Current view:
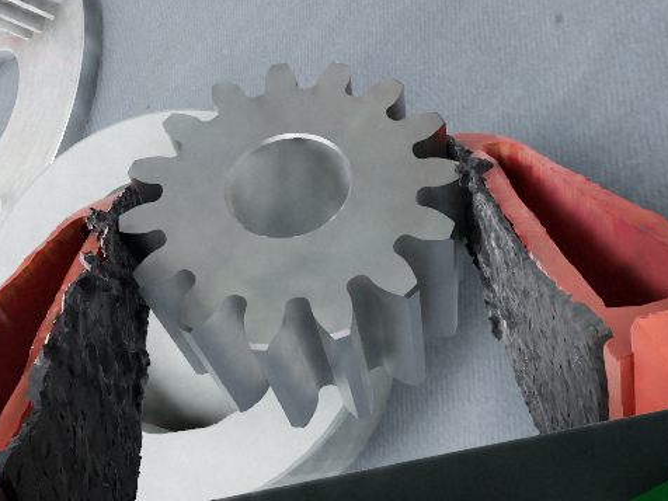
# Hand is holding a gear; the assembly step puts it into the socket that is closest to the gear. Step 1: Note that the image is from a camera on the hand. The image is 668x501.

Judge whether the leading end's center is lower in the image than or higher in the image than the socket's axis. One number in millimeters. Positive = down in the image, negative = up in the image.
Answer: 2
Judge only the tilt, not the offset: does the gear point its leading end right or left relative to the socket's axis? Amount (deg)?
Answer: Right, 4°
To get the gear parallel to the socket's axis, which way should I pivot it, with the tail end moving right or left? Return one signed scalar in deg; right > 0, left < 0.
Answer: 4
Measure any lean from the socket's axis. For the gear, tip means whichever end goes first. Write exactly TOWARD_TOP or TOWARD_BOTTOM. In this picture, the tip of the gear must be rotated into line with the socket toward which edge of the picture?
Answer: TOWARD_TOP
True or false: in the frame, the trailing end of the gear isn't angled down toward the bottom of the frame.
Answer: True
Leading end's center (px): [318, 283]
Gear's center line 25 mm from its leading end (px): [288, 184]
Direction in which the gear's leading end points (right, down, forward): [0.11, 0.61, 0.78]
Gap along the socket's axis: 25 mm
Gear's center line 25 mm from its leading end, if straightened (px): [301, 248]
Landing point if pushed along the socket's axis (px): [328, 306]
